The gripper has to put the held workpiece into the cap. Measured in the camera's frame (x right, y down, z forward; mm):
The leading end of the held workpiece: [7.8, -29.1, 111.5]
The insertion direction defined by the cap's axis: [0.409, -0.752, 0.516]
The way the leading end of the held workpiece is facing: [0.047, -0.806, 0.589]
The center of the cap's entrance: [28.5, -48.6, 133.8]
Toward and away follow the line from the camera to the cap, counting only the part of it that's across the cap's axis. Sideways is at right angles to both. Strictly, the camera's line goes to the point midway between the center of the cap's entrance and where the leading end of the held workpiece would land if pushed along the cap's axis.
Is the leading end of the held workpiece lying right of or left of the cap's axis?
Left
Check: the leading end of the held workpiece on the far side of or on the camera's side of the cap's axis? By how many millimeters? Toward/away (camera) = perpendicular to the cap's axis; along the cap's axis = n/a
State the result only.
5 mm to the camera's side
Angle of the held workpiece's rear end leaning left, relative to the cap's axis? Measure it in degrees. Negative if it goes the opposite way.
-20
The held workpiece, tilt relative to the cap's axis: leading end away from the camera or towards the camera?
Away
